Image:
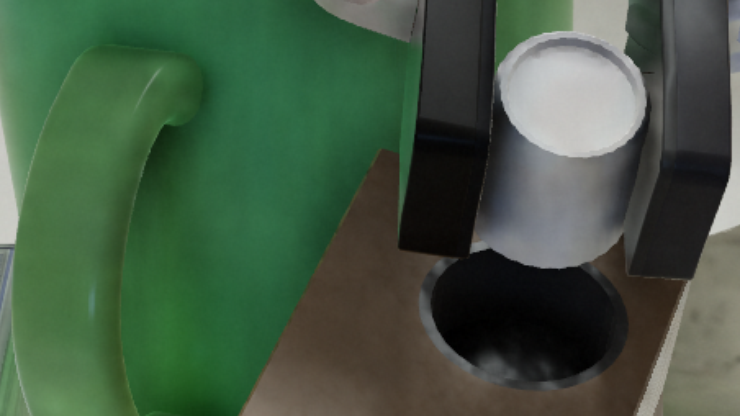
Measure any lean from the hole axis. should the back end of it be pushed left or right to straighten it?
left

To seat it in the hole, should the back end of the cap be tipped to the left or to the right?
left

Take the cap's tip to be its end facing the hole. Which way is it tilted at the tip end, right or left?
left

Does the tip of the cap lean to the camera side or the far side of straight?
It leans to the far side, by 16°.
